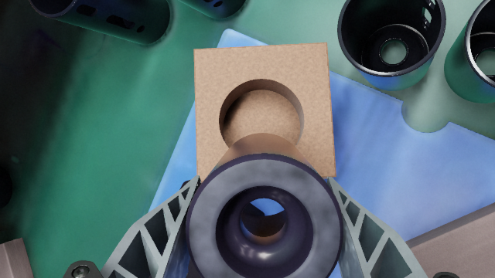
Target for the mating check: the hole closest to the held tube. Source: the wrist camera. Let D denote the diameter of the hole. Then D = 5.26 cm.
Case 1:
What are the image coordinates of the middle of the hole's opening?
(261, 120)
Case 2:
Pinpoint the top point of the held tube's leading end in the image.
(262, 132)
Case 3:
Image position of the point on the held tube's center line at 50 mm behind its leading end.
(263, 194)
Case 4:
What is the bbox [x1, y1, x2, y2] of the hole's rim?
[218, 78, 304, 162]
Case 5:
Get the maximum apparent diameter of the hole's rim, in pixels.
86 px
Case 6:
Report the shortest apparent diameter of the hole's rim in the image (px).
83 px
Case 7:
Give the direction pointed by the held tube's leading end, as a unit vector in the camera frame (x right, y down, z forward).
[0.03, -0.08, 1.00]
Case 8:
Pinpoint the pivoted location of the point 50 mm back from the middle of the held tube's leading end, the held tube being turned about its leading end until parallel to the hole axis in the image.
(262, 172)
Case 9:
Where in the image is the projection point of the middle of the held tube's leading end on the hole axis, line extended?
(261, 118)
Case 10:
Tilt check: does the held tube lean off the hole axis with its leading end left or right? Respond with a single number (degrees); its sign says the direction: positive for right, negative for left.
0
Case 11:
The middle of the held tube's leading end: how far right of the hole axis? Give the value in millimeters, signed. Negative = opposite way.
0.6
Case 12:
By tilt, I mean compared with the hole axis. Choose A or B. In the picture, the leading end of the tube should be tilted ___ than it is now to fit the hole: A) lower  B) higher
A
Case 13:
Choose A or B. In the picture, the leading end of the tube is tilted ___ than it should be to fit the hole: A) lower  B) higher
B
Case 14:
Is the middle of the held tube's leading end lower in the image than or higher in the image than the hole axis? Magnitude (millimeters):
lower, 34.8 mm
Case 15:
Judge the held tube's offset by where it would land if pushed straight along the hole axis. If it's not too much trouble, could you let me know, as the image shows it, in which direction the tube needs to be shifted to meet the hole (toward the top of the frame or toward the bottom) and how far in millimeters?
Toward the top of the frame, 34.8 mm
